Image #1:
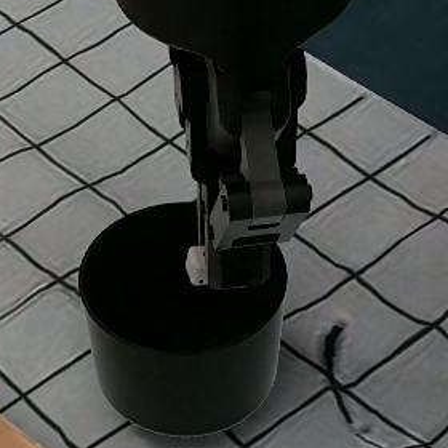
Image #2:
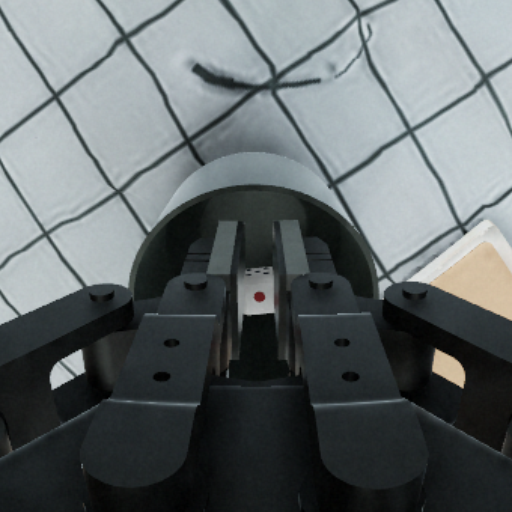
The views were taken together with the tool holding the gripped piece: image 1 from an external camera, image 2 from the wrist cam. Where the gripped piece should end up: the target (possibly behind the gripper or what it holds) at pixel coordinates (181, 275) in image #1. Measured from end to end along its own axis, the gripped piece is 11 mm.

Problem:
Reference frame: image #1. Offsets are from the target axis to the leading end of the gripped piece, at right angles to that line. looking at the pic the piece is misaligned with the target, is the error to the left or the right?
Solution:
to the right
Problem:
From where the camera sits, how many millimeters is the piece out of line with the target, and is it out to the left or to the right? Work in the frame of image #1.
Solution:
7 mm, to the right
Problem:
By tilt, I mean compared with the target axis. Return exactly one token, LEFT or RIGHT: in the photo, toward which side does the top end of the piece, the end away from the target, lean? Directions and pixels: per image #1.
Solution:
RIGHT
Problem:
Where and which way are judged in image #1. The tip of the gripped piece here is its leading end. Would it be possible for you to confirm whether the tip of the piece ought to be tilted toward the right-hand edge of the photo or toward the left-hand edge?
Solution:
It ought to be tilted toward the right-hand edge.
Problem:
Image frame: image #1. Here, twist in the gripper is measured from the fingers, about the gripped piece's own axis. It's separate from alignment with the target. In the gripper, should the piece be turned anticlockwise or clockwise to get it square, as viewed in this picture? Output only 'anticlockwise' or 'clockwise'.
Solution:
clockwise
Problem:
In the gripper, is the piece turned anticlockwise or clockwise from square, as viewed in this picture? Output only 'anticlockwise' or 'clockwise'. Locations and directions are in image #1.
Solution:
anticlockwise
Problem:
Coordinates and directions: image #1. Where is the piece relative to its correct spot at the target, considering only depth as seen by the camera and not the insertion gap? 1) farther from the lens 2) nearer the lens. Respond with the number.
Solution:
2
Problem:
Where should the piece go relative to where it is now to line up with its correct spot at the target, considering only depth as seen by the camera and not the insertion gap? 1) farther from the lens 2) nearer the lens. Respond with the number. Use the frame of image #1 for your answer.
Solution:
1
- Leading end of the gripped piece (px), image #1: (202, 275)
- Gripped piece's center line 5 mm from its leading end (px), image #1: (204, 266)
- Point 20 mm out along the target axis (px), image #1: (180, 238)
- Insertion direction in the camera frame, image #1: [0.13, 0.68, 0.72]
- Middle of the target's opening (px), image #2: (253, 305)
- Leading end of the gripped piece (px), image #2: (259, 284)
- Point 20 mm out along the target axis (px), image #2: (253, 340)
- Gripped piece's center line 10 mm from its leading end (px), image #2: (259, 295)
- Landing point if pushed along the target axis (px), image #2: (259, 283)
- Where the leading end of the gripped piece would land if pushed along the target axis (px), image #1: (202, 277)
